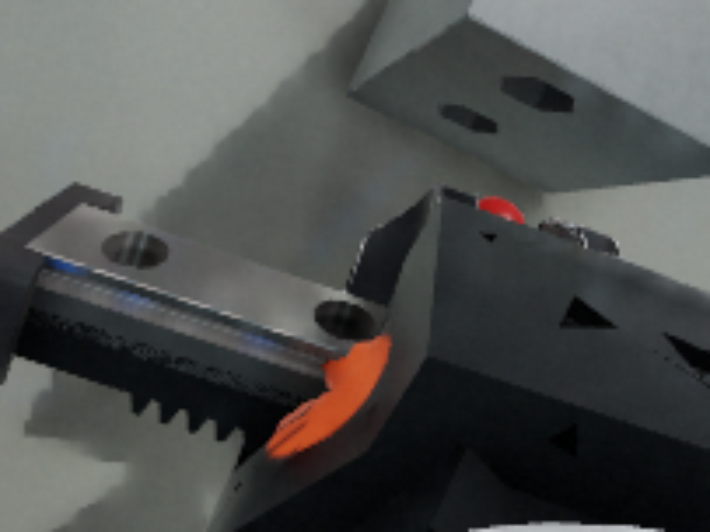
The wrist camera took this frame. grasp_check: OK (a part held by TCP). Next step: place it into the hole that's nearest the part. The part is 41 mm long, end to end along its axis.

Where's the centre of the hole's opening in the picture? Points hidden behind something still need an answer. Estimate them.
[536, 94]
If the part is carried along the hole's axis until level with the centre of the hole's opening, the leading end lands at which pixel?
[535, 99]
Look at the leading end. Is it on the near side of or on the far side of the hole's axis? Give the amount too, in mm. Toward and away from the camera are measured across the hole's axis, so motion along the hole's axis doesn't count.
Can't tell exactly from this view: somewhere between 1 mm to the far side and 11 mm to the far side. A closer look or another angle would help.
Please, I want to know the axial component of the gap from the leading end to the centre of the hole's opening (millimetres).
23 mm
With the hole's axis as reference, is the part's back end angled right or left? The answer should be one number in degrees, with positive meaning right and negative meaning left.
3.1
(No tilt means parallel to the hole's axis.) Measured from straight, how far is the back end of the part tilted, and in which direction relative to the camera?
4.7°, toward the camera
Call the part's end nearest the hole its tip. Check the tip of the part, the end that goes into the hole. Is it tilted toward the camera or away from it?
Away from it
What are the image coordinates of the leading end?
[501, 199]
